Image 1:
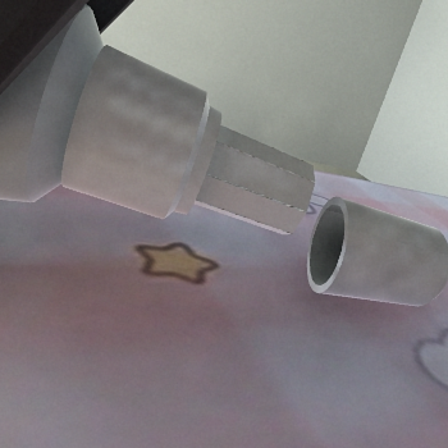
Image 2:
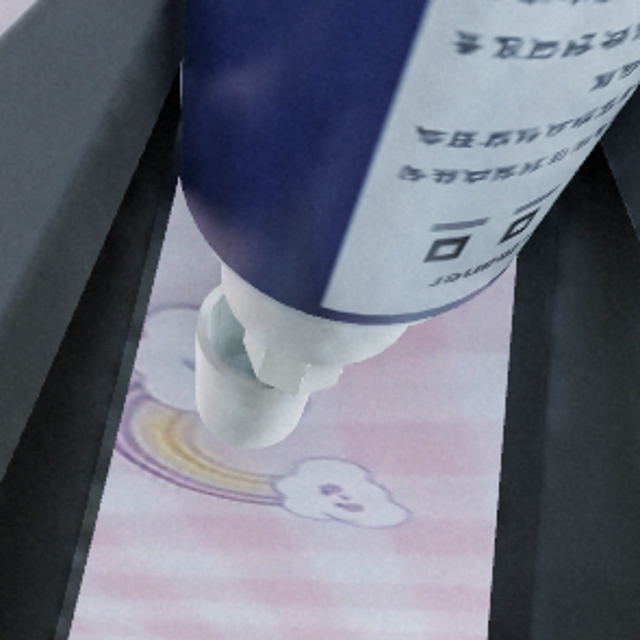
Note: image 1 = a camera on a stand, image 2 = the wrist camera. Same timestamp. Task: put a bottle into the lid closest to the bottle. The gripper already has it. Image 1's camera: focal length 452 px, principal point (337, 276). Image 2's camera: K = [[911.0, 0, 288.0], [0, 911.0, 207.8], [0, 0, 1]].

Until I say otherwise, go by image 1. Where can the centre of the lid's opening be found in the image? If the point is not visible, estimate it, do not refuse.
(325, 244)

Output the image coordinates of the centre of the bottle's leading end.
(297, 200)

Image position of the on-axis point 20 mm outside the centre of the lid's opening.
(218, 220)

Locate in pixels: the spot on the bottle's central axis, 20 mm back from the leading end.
(188, 157)

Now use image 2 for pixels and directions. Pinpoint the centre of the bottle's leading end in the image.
(297, 344)

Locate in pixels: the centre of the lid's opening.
(263, 328)

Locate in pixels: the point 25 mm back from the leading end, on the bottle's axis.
(327, 254)

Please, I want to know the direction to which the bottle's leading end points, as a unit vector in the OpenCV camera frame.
[-0.12, 0.51, 0.85]

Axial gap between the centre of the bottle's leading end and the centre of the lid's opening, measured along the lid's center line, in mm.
6.5 mm

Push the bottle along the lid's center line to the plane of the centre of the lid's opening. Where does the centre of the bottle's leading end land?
(291, 368)

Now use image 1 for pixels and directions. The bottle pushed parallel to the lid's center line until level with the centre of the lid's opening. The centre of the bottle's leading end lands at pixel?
(329, 209)

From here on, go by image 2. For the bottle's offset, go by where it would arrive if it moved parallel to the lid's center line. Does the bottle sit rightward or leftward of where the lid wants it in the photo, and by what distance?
Rightward, 4.9 mm

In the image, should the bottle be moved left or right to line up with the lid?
Left

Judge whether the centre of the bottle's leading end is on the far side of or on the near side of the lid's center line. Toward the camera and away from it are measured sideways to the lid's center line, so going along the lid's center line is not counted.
near side

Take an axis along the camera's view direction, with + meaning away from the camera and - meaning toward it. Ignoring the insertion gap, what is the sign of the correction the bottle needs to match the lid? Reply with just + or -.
+

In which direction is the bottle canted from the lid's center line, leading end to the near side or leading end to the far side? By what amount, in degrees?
6.6° to the far side

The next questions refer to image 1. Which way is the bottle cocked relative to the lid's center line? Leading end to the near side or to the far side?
far side

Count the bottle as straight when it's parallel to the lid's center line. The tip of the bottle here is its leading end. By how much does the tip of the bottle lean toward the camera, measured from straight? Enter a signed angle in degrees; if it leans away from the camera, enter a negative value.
-1.6°

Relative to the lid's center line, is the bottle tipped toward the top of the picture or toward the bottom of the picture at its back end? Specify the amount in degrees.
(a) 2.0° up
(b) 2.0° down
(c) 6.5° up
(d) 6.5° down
c

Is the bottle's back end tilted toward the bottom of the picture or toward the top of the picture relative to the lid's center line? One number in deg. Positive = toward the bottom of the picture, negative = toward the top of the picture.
-6.5
